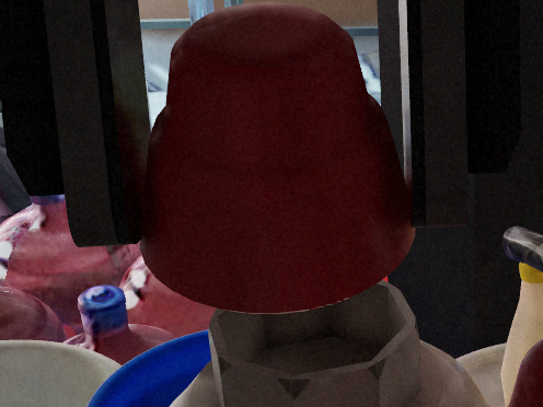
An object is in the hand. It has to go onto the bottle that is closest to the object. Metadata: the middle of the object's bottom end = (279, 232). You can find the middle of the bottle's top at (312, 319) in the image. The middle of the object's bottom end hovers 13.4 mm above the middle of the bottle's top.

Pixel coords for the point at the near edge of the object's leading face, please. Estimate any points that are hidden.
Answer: (285, 319)
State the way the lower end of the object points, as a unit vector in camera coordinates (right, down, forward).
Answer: [-0.03, 0.80, 0.61]
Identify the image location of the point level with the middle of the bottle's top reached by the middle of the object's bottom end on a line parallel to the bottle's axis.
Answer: (287, 320)
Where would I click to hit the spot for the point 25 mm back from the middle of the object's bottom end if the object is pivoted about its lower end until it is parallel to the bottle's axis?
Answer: (263, 47)
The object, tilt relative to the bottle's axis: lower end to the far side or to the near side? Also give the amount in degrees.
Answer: far side, 7°
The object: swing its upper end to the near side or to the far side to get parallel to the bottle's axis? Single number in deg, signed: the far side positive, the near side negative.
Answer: 7
